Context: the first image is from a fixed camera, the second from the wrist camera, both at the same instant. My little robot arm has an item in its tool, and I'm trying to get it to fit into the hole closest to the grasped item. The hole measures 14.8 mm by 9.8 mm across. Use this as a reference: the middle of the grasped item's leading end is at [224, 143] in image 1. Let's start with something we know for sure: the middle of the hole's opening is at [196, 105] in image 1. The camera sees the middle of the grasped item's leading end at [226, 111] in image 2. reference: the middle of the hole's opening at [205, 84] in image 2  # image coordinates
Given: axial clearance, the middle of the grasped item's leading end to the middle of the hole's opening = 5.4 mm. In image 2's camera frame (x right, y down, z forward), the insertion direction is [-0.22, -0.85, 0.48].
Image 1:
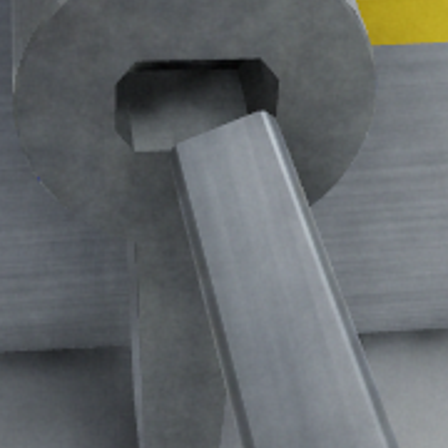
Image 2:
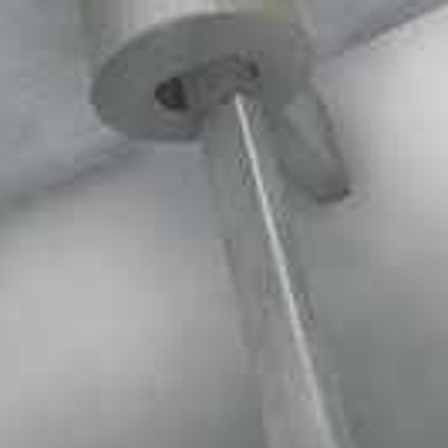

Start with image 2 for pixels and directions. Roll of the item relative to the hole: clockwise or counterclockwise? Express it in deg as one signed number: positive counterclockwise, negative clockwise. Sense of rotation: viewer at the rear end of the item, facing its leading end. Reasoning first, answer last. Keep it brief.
Across its leading end, its midline runs from [204, 131] to [249, 91]
Matched to the hole, that would run from [196, 126] to [258, 96]
So it's rolled about 22° counterclockwise
Answer: 22
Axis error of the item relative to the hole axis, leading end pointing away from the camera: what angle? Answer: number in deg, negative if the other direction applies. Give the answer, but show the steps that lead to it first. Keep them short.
If it were straight, the item would be seen about 60° from end-on
It's seen about 54° from end-on
Its rear end leans 60 - 54 = 6° closer to the camera, so its leading end points farther from the camera
Answer: 6
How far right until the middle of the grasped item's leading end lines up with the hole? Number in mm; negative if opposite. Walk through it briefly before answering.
Leading end at [226, 111], hole at [205, 84]
Gap along the axis ≈ 5.4 mm
Pushed straight in, it lands at [219, 80]
Its miss has a component of 13.8 px right
Scale that way ≈ 6.99 px/mm
Offset = 13.8 / 6.99 = 2.0 mm
Answer: -2.0
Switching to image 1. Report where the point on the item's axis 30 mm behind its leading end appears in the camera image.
[288, 348]
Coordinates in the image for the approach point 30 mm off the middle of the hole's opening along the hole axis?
[237, 324]
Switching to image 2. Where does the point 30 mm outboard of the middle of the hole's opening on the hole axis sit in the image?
[251, 277]
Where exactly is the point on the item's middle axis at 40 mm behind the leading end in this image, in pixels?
[293, 382]
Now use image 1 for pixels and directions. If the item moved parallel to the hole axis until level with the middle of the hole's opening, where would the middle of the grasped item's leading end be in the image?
[217, 109]
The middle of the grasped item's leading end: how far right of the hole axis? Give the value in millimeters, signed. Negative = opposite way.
1.8
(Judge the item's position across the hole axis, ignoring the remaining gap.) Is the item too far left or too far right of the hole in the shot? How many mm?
Right, 1.8 mm
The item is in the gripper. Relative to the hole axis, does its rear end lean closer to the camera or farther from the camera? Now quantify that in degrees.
Closer, 5 deg
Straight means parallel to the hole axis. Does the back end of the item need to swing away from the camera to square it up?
Yes
